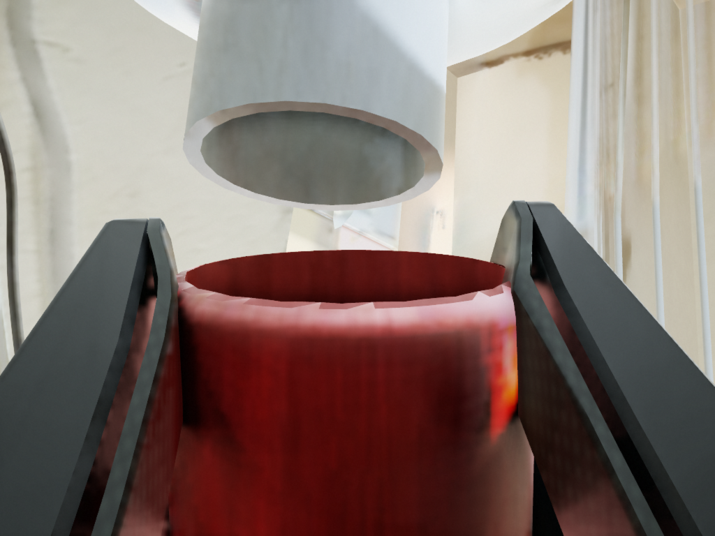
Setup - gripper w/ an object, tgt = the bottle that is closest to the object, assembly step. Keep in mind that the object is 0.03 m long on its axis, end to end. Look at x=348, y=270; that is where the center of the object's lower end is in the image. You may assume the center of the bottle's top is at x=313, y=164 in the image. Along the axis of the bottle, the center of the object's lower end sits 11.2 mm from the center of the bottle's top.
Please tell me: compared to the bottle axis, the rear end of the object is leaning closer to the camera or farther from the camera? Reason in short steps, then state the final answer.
If it were straight, the object would be seen about 73° from end-on
It's seen about 99° from end-on
Its rear end leans 99 - 73 = 26° farther from the camera, so its leading end points closer to the camera
Answer: farther
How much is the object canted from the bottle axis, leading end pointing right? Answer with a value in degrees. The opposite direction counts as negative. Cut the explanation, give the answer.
-5
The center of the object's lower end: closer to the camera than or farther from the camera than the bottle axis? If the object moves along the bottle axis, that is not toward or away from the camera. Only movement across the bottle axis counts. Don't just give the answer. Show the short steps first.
Leading end at x=348, y=270, bottle at x=313, y=164
Gap along the axis ≈ 11.2 mm
Pushed straight on, it lands at x=357, y=136
Its miss has a component of 32.0 px closer to the camera
Scale that way ≈ 5.05 px/mm
Offset = 32.0 / 5.05 = 6.3 mm
Answer: closer
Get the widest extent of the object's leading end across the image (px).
376
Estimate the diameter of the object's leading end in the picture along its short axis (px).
63
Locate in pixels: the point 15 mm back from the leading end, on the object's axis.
x=350, y=457
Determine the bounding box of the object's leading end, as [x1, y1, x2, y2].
[159, 245, 535, 308]
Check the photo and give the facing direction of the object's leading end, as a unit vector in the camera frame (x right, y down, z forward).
[-0.01, -0.99, -0.16]
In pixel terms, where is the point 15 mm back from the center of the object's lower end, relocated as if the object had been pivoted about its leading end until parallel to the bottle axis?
x=334, y=471
